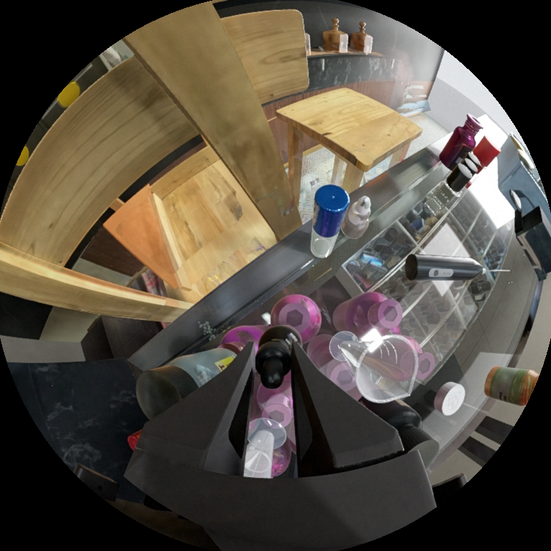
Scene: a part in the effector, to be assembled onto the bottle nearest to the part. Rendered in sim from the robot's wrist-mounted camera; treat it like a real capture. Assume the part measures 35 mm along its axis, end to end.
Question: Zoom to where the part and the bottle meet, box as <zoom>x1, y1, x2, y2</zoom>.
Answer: <zoom>220, 330, 320, 430</zoom>
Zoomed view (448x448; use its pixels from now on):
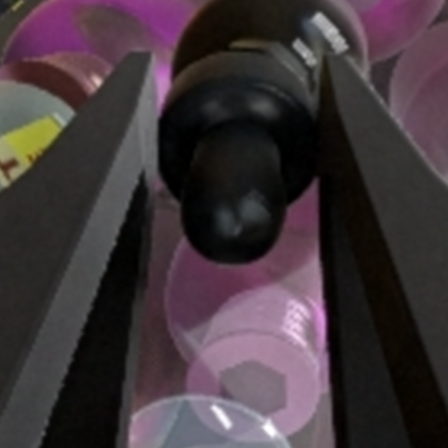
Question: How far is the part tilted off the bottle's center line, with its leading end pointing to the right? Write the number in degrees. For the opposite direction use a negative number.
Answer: -7
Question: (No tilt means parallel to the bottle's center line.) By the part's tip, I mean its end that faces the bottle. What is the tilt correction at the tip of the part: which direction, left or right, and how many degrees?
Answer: Right, 7°
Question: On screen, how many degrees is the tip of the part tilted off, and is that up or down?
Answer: 11°, up
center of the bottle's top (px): (248, 99)
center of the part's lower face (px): (238, 121)
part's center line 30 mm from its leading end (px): (232, 218)
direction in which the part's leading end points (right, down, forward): [0.01, 0.04, 1.00]
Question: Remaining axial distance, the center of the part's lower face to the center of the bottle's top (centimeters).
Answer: Can't tell exactly from nearly end-on: probably 0.00 to 0.90 cm. A look from the side would settle it.
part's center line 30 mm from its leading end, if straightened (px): (198, 167)
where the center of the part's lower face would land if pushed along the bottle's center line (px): (244, 113)
